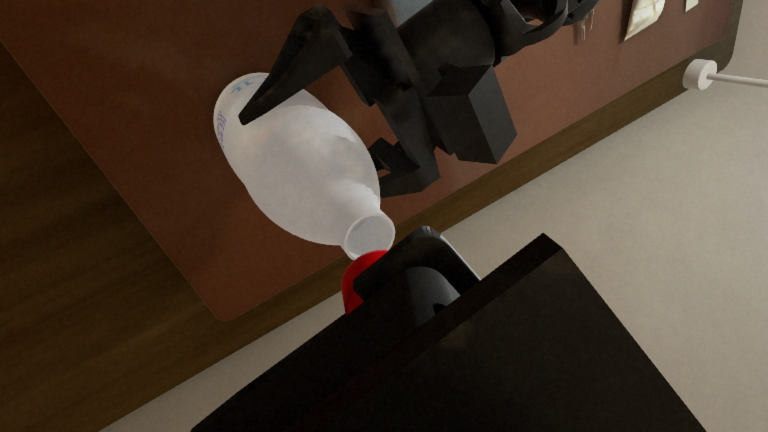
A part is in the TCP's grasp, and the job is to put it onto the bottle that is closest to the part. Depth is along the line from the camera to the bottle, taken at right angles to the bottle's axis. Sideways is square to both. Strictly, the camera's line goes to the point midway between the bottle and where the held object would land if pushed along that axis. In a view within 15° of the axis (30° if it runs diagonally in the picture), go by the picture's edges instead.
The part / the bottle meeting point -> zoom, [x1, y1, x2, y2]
[290, 180, 470, 360]
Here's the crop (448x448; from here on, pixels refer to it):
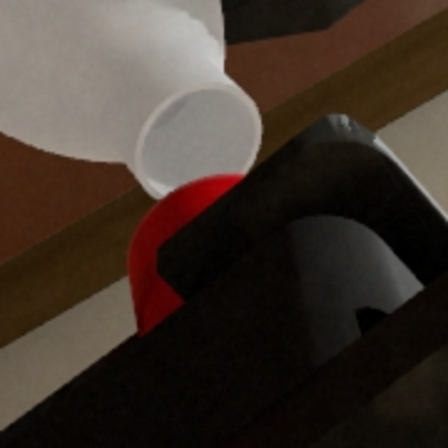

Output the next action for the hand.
Swing the part's rear end 13° to the right and 10° further from the camera, pivoting on its leading end. Shift the part 9.0 mm to the right and 3.5 mm nearer to the camera. Then slide it straight on.

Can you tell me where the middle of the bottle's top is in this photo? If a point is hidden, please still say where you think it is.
(200, 146)

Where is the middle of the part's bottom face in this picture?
(223, 255)

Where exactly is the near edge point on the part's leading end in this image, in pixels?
(170, 190)

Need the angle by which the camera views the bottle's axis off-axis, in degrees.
38°

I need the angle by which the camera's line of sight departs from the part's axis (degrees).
37°

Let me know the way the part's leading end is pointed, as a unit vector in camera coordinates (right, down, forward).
[-0.17, -0.44, 0.88]

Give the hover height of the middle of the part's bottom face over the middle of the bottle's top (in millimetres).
21.0 mm

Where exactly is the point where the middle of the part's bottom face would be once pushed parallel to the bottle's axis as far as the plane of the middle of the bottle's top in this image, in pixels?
(171, 191)
